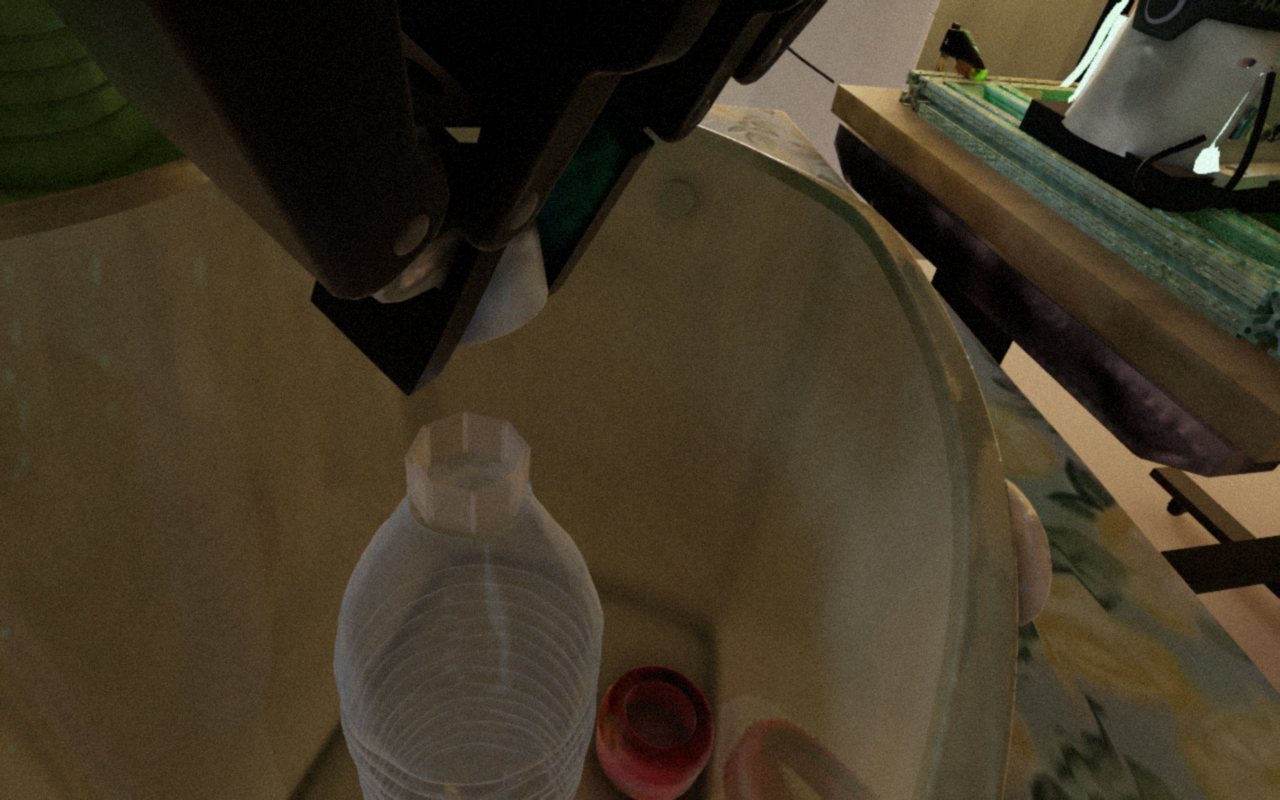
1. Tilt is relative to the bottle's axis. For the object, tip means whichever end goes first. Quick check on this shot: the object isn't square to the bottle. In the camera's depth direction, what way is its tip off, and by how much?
Toward the camera, 6°
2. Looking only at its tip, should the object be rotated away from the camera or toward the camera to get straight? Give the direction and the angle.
Away from the camera, 6°
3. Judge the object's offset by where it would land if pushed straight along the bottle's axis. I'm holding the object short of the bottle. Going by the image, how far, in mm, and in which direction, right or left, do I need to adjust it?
0.8 mm, right
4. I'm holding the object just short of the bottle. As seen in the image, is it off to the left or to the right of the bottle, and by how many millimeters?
To the left, 0.8 mm
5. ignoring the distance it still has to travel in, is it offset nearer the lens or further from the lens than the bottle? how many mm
further from the lens, 3.0 mm
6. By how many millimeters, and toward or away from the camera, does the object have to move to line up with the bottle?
3.0 mm toward the camera.
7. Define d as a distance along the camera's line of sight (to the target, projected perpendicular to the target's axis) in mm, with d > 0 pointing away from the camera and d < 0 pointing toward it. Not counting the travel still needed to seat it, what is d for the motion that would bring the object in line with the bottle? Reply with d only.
-3.0
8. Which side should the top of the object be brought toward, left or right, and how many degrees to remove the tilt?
Right, 11°
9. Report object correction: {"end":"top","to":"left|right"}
{"end":"top","to":"right"}
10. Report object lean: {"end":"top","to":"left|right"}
{"end":"top","to":"left"}
